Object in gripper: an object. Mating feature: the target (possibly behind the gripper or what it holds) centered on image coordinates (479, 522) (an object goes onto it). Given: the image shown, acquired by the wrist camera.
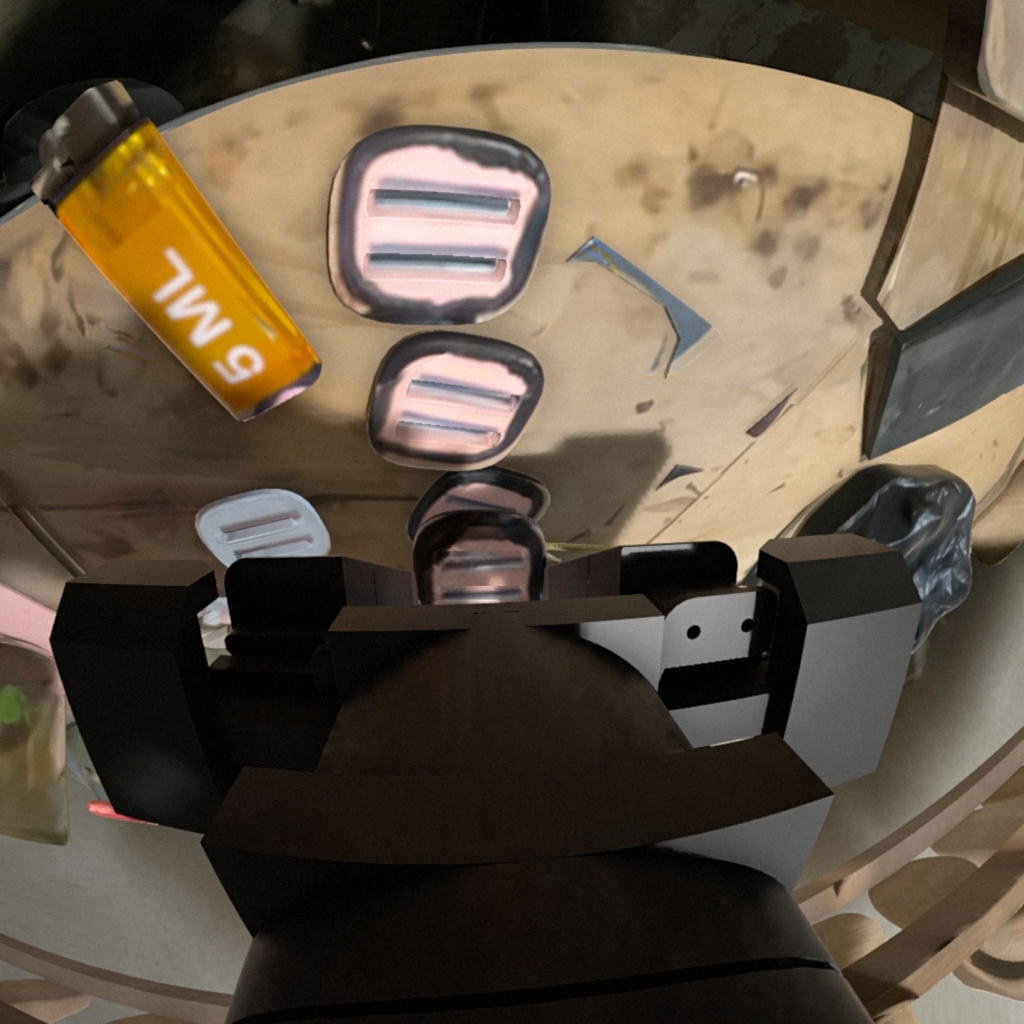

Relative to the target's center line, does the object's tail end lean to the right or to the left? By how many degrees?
Left, 7°
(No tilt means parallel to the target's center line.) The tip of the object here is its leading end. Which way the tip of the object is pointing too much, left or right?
It points too much to the right.
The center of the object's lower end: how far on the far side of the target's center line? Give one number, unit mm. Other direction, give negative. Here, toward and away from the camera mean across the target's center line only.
+8
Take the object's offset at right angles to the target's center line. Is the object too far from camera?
Yes
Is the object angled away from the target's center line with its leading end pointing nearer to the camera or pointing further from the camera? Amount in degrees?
Further, 27°
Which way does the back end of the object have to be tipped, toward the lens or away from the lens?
Away from the lens
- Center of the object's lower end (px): (479,564)
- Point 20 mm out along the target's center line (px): (491,572)
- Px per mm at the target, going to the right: 2.9
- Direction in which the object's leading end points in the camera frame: [-0.06, -0.47, 0.88]
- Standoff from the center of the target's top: 11 mm
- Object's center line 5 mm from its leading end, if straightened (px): (482,577)
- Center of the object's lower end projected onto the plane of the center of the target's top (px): (473,537)
